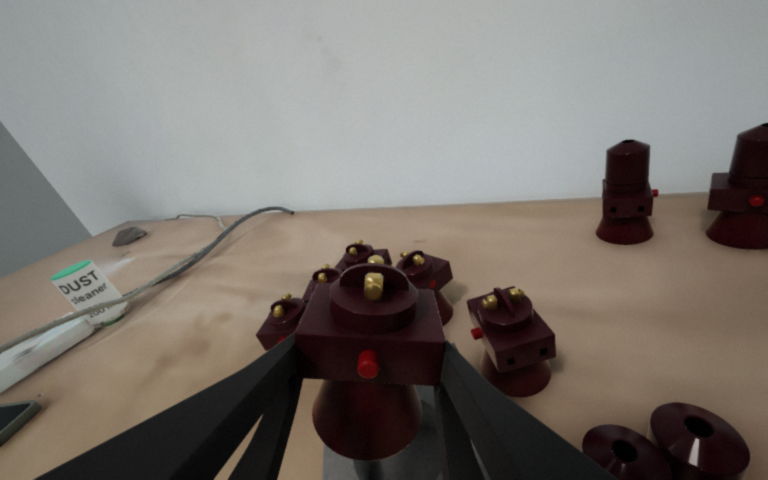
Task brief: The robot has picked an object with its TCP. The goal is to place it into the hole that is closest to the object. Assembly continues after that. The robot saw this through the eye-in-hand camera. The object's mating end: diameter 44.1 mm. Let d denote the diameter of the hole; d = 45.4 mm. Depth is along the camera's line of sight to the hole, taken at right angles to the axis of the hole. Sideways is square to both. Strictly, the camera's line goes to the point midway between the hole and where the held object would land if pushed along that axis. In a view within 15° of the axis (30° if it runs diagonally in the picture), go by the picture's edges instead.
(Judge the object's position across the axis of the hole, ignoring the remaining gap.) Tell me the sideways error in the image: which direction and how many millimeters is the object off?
Left, 5.7 mm
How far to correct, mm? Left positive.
-5.7 mm
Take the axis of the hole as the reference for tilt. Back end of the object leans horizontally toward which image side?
Right
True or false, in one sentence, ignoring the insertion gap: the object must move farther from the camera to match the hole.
True, it must move farther from the camera.
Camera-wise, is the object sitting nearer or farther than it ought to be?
nearer
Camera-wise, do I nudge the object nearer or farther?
farther
